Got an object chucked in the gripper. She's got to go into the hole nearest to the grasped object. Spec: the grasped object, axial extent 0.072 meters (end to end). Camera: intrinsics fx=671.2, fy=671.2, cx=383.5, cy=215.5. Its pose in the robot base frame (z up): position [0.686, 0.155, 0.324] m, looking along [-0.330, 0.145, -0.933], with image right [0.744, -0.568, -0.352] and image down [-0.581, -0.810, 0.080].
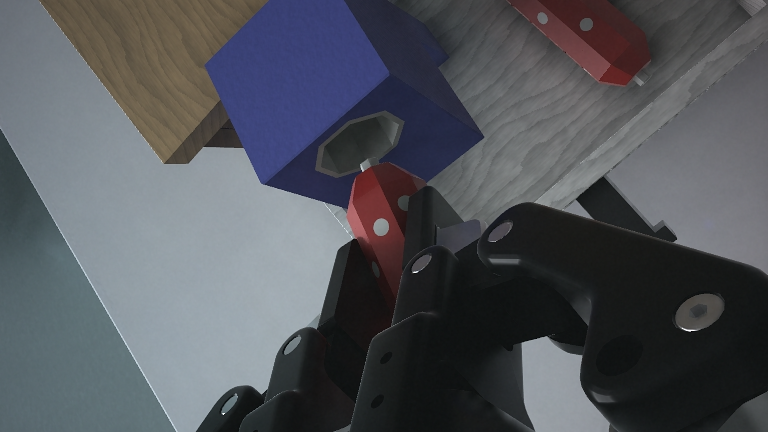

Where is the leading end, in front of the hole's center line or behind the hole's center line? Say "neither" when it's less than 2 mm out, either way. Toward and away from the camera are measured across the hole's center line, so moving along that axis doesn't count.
behind
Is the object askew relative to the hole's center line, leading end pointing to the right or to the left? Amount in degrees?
right, 4°
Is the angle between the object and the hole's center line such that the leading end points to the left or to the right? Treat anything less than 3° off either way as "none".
right
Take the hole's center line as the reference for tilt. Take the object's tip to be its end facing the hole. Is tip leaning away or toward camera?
toward
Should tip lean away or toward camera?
away
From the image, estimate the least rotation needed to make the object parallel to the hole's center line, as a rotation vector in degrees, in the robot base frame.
[-4, 2, 6]
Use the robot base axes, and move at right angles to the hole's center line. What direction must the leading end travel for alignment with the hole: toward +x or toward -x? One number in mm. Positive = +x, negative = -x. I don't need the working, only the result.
1
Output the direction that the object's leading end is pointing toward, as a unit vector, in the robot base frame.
[0.10, 0.97, -0.22]
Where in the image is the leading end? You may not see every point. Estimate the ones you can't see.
(368, 162)
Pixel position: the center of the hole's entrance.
(359, 145)
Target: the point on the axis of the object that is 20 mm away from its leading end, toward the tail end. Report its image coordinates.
(397, 224)
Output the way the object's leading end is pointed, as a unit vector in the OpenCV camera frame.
[-0.40, -0.86, 0.31]
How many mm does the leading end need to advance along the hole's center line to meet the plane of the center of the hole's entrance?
4 mm
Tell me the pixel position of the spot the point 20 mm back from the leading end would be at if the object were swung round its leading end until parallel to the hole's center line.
(401, 219)
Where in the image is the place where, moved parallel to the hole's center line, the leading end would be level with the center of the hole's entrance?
(361, 150)
